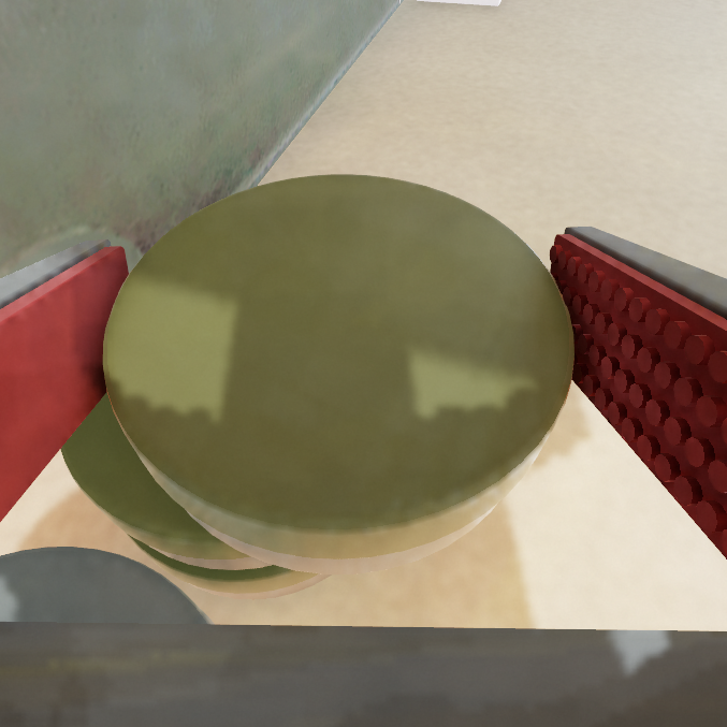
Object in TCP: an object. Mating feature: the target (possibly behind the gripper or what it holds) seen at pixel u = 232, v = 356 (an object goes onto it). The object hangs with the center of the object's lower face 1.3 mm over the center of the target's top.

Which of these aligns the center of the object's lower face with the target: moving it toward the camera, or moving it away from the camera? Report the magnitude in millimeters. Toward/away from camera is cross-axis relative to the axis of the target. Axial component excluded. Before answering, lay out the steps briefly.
Leading end at [335, 380], target at [232, 356]
Gap along the axis ≈ 1.3 mm
Pushed straight on, it lands at [335, 384]
Its miss has a component of 47.6 px toward the camera
Scale that way ≈ 3.74 px/mm
Offset = 47.6 / 3.74 = 12.7 mm
=> away, 12.7 mm
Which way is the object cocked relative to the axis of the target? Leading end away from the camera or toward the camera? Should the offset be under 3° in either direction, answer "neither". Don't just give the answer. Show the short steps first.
If it were straight, the object would be seen about 34° from end-on
It's seen about 35° from end-on
Its rear end leans 35 - 34 = 1° away from the camera, so its leading end points toward the camera
=> neither
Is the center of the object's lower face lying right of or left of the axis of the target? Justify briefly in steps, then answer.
Leading end at [335, 380], target at [232, 356]
Gap along the axis ≈ 1.3 mm
Pushed straight on, it lands at [335, 384]
Its miss has a component of 95.7 px right
Scale that way ≈ 4.63 px/mm
Offset = 95.7 / 4.63 = 20.7 mm
=> right
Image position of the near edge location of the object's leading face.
[388, 572]
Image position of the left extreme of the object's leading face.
[150, 416]
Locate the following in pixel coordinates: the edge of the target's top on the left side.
[54, 392]
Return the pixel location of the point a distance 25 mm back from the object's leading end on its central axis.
[332, 296]
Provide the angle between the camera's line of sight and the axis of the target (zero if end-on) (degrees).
39°
